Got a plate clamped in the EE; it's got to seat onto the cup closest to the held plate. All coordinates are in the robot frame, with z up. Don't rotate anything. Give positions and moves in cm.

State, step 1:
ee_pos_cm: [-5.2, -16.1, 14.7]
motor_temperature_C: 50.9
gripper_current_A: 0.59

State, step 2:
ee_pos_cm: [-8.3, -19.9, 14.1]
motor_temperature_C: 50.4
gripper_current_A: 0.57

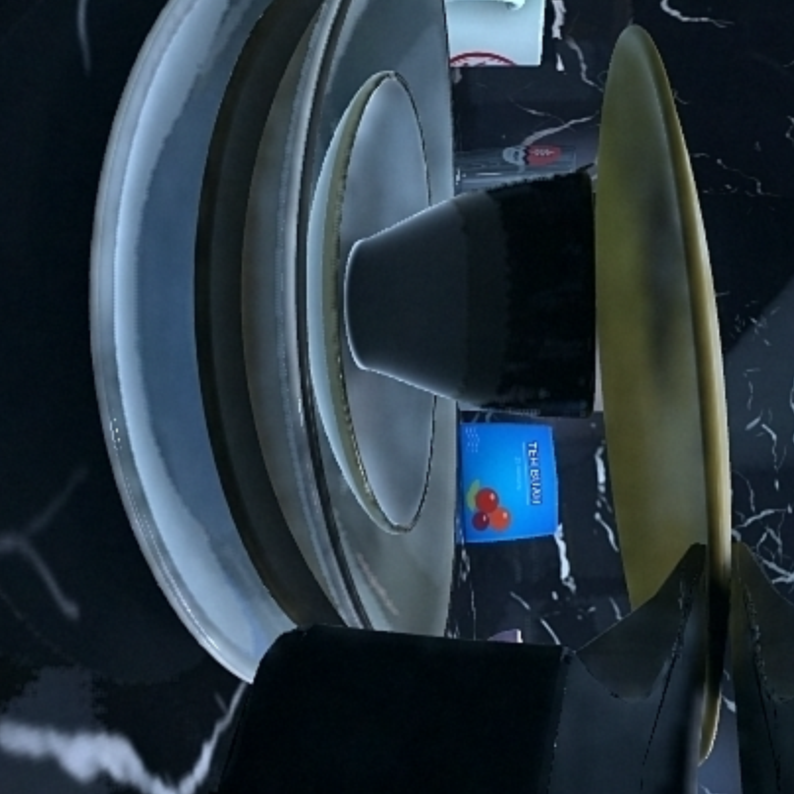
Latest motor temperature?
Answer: 50.4 C
